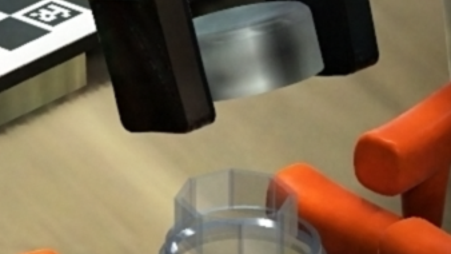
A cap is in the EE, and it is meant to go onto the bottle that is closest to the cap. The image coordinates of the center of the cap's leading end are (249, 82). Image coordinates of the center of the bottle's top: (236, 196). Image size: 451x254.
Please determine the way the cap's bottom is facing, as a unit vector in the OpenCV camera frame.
[0.22, 0.96, 0.17]
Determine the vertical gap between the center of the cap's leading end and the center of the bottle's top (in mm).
22.9 mm
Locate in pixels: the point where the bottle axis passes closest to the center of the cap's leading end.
(237, 78)
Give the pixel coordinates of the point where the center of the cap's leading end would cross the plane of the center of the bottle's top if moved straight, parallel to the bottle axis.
(248, 200)
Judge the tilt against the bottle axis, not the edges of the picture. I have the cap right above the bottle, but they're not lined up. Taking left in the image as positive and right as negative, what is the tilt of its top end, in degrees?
12.6°
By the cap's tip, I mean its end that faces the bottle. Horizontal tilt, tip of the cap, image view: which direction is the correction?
Left
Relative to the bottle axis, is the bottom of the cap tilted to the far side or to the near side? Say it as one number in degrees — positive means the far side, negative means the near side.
-15.2
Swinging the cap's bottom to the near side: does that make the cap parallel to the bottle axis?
No
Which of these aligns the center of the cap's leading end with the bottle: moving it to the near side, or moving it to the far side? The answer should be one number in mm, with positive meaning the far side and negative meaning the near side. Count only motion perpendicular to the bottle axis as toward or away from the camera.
+1.5
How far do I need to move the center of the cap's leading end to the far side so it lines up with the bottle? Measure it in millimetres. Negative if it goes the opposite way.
+1.5
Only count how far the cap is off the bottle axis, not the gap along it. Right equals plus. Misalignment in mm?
2.1 mm
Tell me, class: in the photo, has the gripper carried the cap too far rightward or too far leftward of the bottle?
It has carried it too far rightward.
